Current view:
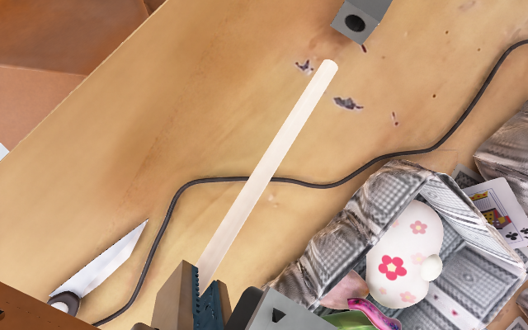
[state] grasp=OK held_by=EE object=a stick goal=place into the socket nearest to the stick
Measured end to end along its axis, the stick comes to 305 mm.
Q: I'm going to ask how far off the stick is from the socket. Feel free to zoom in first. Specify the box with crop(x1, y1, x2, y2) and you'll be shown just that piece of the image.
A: crop(260, 0, 410, 150)
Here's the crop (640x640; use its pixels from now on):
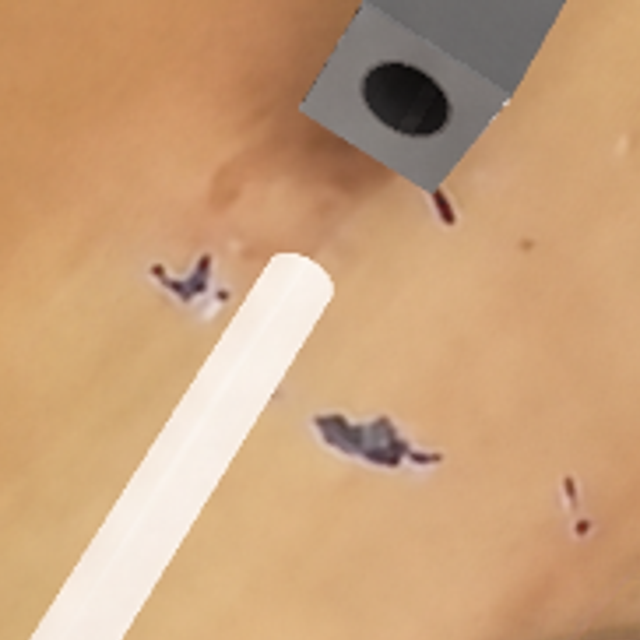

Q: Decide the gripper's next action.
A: It's lined up and straight, so guide it straight in.

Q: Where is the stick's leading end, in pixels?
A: [300, 278]

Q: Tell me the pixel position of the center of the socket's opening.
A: [405, 100]

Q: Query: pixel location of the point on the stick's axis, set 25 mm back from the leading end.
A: [226, 406]

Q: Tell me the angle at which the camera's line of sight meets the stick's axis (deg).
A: 56

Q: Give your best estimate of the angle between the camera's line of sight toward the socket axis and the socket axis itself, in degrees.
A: 49

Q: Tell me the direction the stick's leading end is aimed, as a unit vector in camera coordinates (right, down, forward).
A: [0.49, -0.83, 0.28]

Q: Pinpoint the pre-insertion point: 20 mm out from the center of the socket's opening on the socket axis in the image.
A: [350, 193]

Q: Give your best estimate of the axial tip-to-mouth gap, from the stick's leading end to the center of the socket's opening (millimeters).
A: 37

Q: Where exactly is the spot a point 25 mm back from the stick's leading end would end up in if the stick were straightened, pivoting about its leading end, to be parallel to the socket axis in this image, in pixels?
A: [225, 406]

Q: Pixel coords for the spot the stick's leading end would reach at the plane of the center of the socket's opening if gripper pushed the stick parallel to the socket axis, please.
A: [405, 100]

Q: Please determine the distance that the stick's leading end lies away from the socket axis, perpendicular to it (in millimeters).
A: 0
